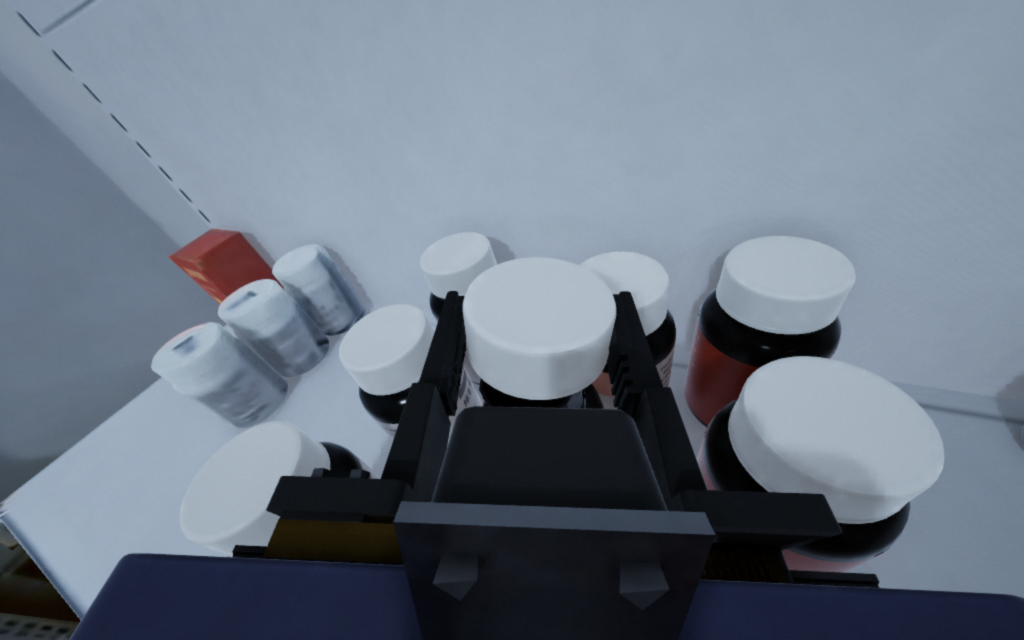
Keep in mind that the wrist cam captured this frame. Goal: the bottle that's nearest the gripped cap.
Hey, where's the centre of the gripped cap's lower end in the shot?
(536, 341)

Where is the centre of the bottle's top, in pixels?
(528, 375)

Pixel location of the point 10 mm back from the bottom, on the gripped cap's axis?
(537, 319)

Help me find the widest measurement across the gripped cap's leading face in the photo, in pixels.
142

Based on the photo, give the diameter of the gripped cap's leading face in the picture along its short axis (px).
102

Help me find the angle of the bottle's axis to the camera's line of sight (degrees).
38

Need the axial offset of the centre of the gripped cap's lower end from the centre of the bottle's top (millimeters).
26

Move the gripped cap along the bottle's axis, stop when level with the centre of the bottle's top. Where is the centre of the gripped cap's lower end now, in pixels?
(548, 385)

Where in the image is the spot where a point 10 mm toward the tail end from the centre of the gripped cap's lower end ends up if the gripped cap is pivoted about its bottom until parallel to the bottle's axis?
(531, 320)

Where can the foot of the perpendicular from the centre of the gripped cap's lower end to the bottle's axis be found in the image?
(514, 331)

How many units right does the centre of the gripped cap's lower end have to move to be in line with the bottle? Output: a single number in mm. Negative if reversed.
-6

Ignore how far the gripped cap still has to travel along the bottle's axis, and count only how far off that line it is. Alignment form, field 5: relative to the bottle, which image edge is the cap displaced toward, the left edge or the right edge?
Right edge

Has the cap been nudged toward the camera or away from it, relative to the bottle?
Toward it

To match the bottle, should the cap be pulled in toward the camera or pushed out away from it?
Pushed out

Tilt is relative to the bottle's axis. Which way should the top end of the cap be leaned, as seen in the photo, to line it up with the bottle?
Left

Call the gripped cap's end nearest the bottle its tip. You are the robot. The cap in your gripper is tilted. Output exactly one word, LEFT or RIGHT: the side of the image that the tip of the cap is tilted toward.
LEFT

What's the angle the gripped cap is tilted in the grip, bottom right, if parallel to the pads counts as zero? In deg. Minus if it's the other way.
-1

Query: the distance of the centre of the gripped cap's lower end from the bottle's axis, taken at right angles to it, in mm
10
